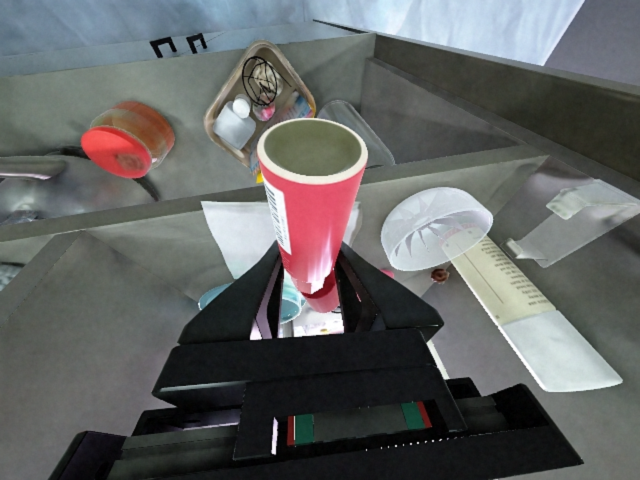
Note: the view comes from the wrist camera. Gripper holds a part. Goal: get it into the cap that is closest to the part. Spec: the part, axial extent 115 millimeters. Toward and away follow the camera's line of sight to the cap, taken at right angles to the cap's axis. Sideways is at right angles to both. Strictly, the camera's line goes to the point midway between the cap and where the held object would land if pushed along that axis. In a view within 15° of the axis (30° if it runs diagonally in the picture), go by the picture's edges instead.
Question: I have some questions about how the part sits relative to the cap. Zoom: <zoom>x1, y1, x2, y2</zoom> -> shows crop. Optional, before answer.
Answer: <zoom>220, 150, 370, 300</zoom>
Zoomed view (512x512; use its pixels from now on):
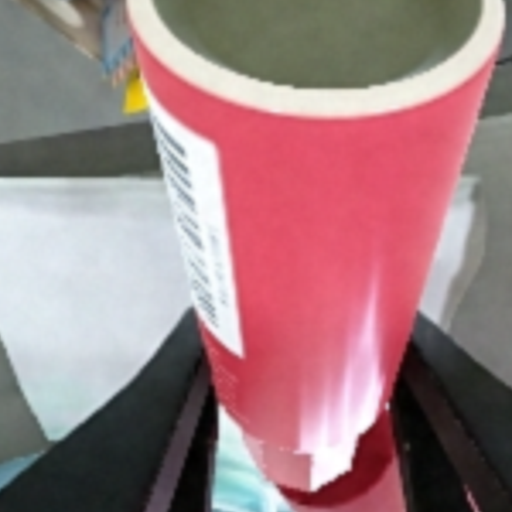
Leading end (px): (302, 434)
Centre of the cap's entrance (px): (329, 442)
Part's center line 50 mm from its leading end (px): (305, 331)
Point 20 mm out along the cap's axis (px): (309, 400)
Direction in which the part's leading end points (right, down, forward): [-0.06, 0.54, 0.84]
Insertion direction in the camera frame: [0.21, 0.62, 0.75]
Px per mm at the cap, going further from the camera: 3.5
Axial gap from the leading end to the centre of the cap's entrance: 5.4 mm
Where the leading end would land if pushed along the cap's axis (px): (307, 444)
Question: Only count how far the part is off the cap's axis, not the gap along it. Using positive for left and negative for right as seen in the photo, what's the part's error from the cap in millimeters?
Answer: +5.1 mm
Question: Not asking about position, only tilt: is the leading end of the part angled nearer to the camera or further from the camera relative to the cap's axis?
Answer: Further
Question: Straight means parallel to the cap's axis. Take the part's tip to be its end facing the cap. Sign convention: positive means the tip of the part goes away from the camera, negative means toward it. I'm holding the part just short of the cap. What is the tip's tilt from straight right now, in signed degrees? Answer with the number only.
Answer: 13.5
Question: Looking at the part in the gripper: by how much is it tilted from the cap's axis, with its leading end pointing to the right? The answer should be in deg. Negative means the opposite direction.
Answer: -11.0
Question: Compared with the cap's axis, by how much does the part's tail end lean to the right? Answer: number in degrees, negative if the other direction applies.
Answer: 11.0
